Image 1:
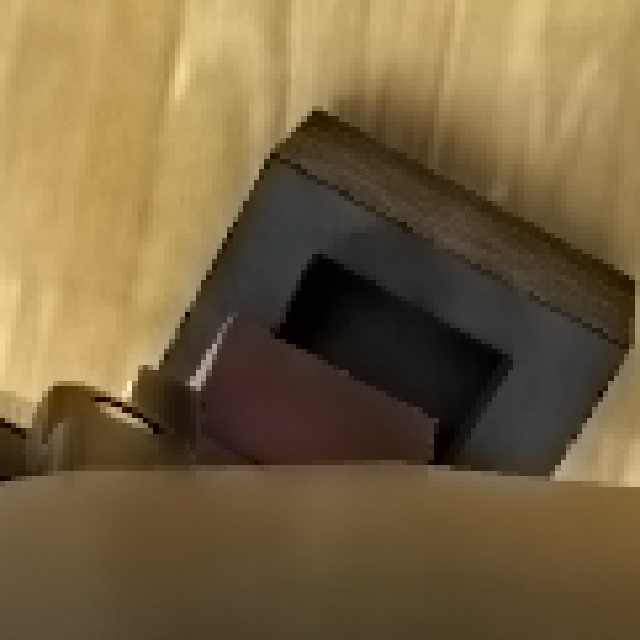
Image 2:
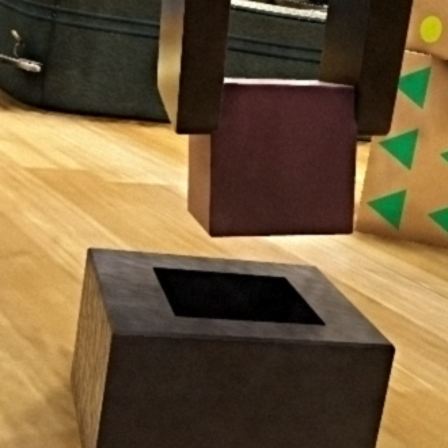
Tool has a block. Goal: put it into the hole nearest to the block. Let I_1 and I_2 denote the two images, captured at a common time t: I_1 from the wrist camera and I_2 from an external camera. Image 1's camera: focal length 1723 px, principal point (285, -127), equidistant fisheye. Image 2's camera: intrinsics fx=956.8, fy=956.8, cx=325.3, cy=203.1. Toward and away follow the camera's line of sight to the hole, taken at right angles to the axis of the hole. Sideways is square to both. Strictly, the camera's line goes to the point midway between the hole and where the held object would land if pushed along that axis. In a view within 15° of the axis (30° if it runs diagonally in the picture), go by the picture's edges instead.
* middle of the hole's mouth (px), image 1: (363, 396)
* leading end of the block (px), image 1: (282, 449)
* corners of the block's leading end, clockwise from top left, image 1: (233, 310), (438, 419), (328, 578), (132, 476)
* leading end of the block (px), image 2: (266, 222)
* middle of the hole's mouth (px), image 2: (235, 295)
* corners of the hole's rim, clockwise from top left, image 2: (151, 267), (285, 277), (326, 325), (175, 316)
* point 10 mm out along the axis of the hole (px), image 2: (244, 241)
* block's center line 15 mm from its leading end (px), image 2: (268, 141)
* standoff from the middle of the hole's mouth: 12.5 mm
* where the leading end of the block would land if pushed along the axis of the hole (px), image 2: (255, 287)
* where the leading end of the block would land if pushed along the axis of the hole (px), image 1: (304, 410)
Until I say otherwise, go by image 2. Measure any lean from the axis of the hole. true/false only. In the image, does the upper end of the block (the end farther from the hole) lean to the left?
true
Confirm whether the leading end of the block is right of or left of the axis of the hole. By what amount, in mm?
3.4 mm right
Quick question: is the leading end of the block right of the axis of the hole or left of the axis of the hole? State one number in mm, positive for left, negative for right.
-3.4
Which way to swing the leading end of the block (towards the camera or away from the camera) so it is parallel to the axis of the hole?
away
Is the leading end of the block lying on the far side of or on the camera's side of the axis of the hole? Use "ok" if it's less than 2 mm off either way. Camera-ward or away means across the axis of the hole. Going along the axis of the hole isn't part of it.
far side
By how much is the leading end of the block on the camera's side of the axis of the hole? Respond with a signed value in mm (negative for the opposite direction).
-6.5
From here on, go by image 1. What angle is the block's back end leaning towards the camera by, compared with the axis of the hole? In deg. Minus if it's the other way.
-5
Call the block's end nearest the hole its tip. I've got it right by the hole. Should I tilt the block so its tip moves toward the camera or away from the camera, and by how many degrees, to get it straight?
Tip away from the camera, 5°
